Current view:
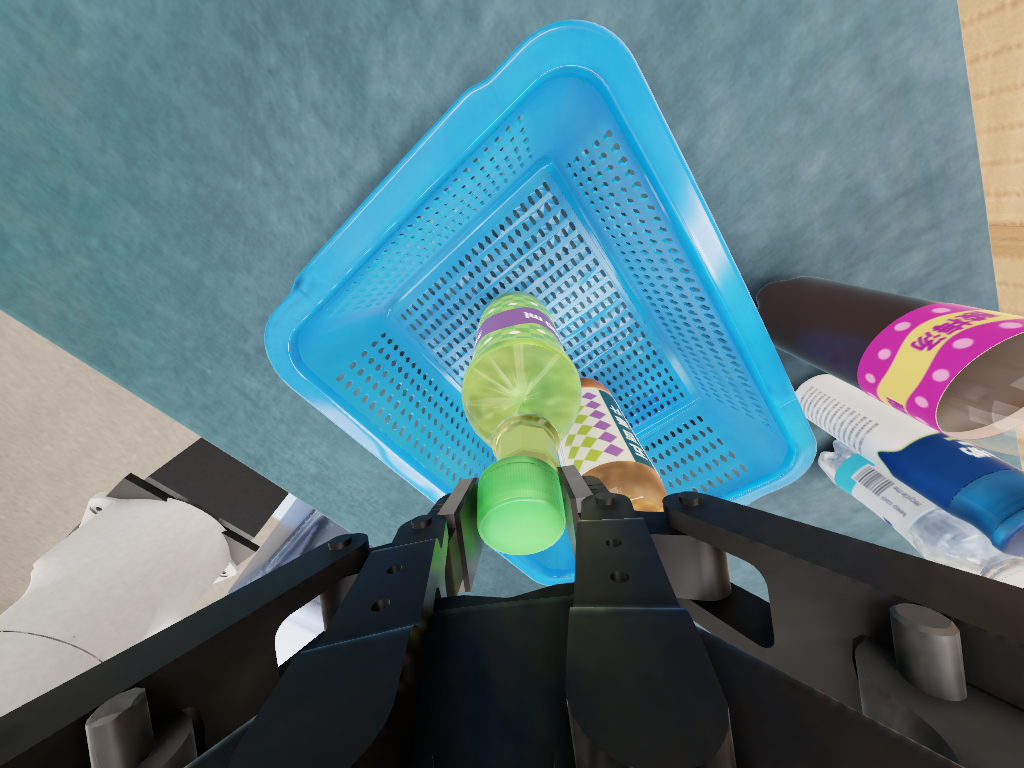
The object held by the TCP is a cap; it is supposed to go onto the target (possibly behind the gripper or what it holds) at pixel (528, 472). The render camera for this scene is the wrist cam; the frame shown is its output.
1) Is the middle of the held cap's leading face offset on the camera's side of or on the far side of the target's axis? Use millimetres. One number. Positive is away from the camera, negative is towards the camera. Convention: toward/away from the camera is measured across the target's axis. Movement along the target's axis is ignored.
0.7
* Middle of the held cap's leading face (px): (519, 486)
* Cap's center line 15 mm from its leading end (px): (521, 520)
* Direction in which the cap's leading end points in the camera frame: [-0.03, -0.47, 0.88]
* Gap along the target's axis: 6.6 mm
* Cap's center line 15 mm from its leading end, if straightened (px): (520, 519)
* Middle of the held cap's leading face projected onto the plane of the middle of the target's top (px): (518, 474)
